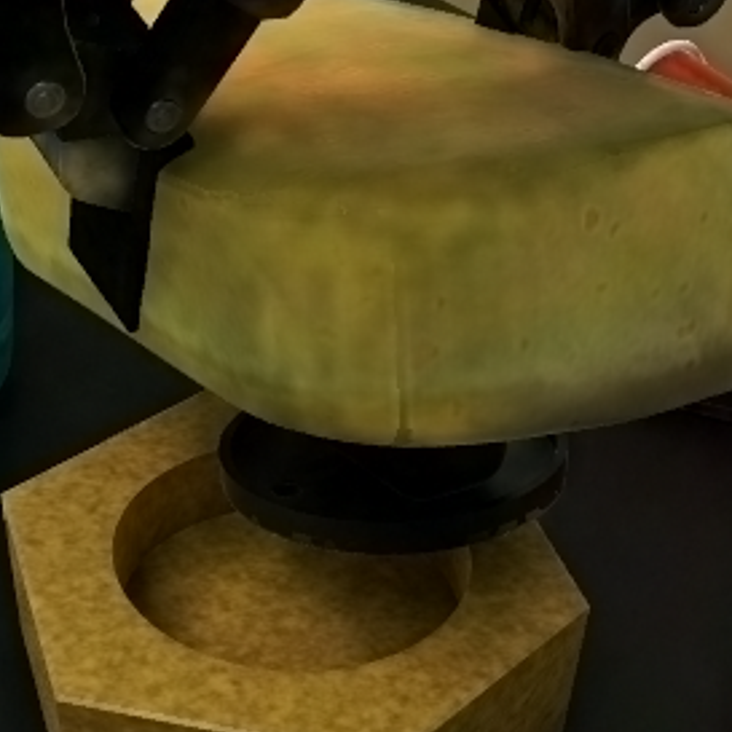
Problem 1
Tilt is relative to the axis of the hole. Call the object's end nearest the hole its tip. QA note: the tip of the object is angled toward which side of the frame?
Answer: Right

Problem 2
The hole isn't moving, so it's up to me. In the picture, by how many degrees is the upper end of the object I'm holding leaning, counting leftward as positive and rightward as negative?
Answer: 6°

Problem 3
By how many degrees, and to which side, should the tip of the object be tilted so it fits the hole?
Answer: 6° to the left

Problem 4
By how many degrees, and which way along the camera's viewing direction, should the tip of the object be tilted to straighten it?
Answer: 10° away from the camera

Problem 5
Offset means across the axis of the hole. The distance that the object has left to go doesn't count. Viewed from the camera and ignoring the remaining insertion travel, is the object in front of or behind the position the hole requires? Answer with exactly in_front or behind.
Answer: behind

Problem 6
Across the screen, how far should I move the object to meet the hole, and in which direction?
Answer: 19.2 mm to the left

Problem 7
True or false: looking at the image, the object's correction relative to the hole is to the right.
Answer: False

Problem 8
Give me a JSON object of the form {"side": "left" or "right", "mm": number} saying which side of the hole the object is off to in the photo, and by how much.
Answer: {"side": "right", "mm": 19.2}
